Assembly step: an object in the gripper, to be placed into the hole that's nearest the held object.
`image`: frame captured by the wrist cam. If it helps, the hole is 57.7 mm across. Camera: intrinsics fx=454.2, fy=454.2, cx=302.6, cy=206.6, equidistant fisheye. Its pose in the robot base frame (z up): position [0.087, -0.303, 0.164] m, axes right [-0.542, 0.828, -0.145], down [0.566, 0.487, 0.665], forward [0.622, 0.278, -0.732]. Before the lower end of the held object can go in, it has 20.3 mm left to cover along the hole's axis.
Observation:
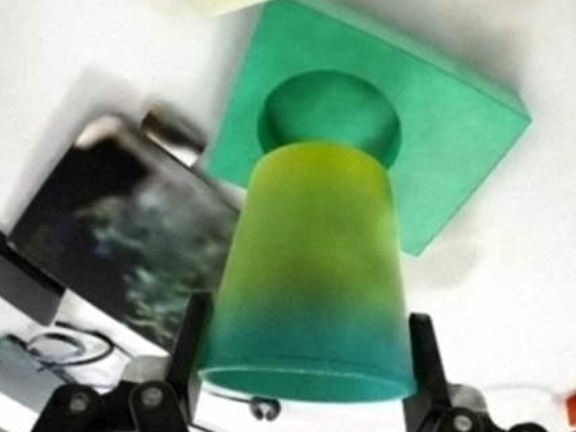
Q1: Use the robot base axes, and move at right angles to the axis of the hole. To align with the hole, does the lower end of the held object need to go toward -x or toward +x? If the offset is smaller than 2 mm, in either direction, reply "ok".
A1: -x

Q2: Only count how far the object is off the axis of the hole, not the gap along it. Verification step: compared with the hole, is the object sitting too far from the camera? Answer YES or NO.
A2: YES

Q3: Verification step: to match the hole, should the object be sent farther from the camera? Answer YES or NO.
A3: NO

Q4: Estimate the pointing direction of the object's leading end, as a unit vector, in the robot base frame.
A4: [-0.21, -0.20, -0.96]

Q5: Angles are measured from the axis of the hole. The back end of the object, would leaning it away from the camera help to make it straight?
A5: No

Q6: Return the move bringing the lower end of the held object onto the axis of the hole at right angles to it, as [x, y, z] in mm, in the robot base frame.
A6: [-6.3, -3.8, 0.0]

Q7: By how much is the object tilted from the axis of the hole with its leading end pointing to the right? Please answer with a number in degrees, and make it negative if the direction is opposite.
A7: -5

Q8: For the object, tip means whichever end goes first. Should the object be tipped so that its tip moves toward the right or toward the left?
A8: Its tip should move toward the right.
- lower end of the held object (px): [321, 182]
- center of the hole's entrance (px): [328, 136]
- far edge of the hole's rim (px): [318, 190]
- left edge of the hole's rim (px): [256, 123]
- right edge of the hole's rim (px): [399, 150]
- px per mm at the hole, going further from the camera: 2.1
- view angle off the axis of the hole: 34°
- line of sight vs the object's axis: 56°
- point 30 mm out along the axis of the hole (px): [319, 183]
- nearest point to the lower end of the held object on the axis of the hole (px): [322, 166]
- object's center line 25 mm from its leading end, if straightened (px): [312, 230]
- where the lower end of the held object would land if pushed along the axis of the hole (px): [327, 151]
